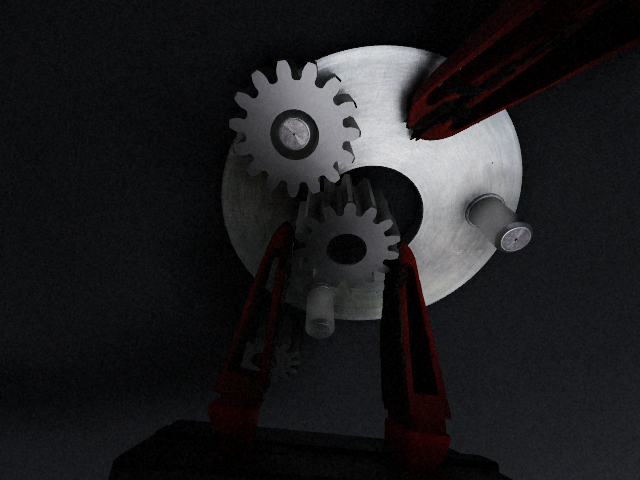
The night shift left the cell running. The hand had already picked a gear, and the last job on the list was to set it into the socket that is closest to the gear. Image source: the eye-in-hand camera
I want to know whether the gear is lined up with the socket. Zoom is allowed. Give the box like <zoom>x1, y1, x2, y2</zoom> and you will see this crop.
<zoom>220, 60, 520, 360</zoom>
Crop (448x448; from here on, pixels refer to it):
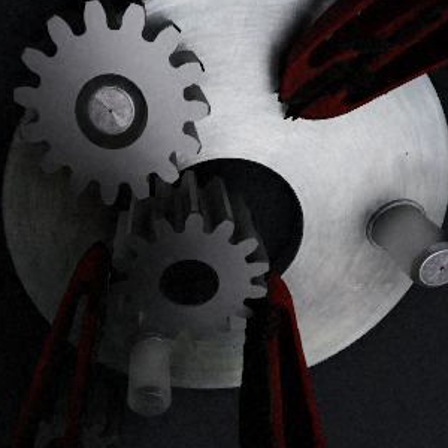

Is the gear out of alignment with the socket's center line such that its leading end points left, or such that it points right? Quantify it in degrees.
Right, 2°

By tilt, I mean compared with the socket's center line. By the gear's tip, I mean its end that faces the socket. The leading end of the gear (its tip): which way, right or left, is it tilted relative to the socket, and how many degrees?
Right, 2°

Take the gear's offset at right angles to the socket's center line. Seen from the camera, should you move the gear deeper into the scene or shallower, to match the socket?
Deeper

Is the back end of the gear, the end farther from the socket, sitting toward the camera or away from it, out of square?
Away from it
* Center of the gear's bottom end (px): (184, 234)
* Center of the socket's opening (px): (221, 237)
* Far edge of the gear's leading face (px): (198, 287)
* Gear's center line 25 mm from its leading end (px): (188, 283)
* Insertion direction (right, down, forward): [0.01, -0.53, 0.85]
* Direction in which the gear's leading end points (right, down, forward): [0.03, -0.58, 0.81]
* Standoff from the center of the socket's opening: 2.8 mm
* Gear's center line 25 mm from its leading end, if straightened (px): (191, 278)
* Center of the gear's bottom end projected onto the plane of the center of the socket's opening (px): (184, 230)
